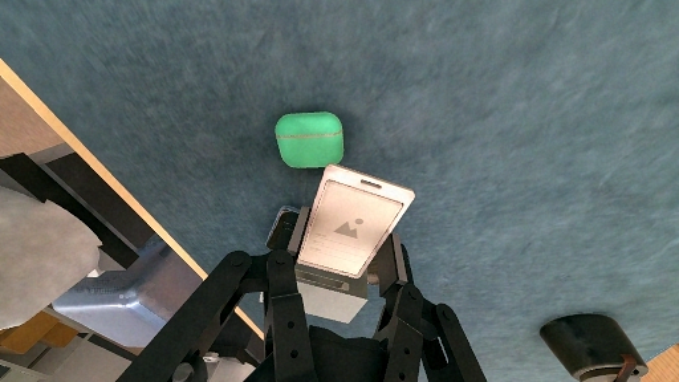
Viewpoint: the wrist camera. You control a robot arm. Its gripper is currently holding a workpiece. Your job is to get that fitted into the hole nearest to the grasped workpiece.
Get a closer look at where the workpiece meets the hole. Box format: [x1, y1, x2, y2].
[220, 140, 390, 310]
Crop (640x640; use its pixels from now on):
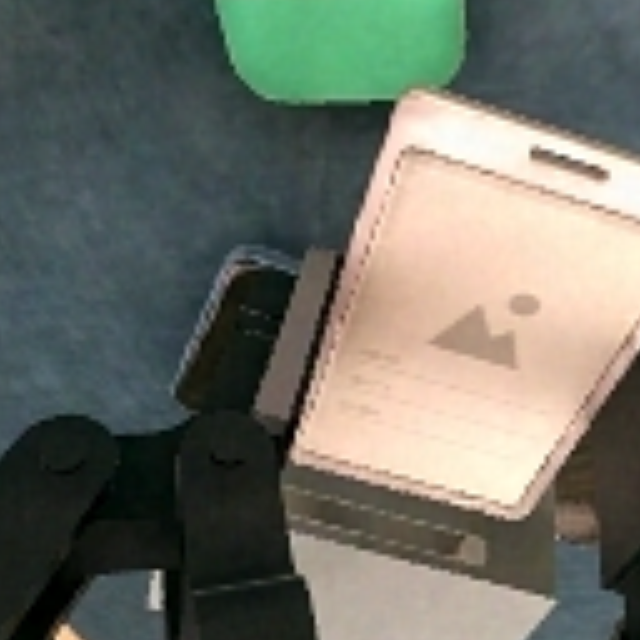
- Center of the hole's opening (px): (349, 517)
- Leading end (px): (403, 483)
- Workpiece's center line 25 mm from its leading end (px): (438, 413)
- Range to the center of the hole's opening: 20.1 cm
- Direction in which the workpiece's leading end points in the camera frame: [-0.31, 0.77, 0.56]
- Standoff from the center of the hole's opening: 18 mm
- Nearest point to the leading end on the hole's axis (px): (369, 472)
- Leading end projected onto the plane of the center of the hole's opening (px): (381, 527)
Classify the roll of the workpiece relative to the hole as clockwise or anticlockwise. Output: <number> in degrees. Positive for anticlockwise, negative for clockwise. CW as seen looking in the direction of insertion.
+1
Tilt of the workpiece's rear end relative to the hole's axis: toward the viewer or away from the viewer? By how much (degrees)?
1° away
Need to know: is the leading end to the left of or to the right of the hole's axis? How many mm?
8 mm right
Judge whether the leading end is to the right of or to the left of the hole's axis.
Right
